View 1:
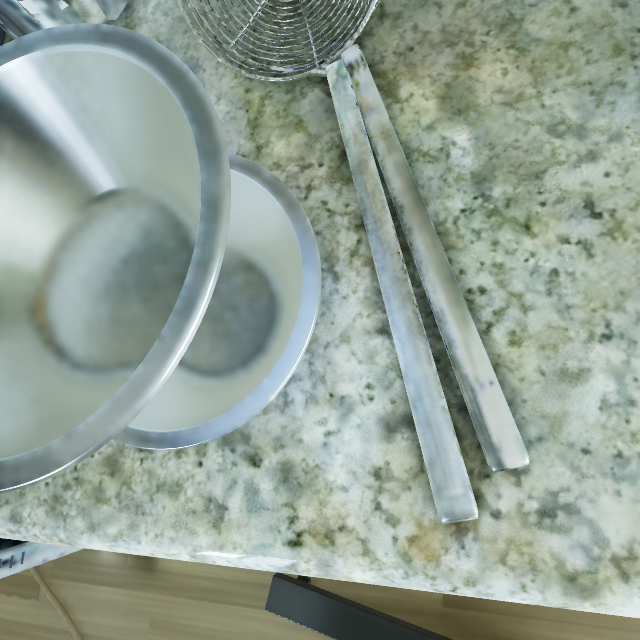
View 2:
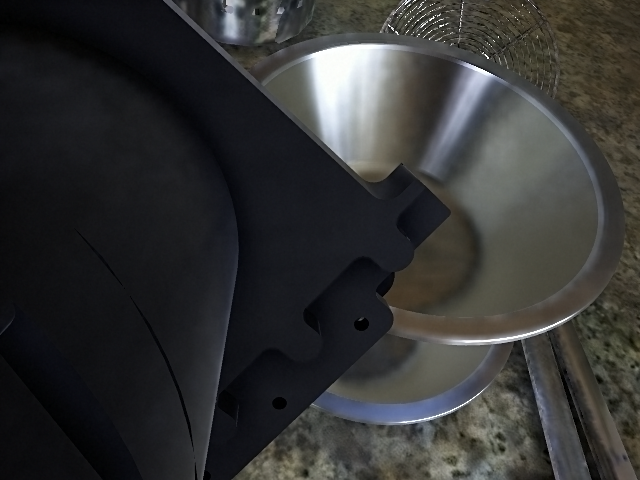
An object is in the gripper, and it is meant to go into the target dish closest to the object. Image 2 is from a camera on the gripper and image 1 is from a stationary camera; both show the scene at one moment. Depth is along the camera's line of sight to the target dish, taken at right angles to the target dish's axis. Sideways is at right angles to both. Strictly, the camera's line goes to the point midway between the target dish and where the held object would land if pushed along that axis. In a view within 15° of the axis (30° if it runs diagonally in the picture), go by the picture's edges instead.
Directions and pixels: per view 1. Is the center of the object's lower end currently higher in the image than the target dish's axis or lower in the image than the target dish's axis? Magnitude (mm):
6.1 mm lower
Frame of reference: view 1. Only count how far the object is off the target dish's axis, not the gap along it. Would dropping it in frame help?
No
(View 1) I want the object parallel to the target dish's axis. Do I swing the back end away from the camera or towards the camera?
Towards
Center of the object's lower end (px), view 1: (120, 283)
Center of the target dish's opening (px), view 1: (170, 289)
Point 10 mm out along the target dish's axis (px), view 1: (157, 283)
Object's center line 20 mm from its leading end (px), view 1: (80, 266)
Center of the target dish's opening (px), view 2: (371, 269)
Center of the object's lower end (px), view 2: (387, 239)
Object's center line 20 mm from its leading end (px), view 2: (400, 207)
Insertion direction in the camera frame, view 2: [-0.17, 0.59, 0.79]
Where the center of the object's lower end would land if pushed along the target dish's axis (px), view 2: (368, 281)
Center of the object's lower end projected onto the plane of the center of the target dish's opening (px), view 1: (168, 303)
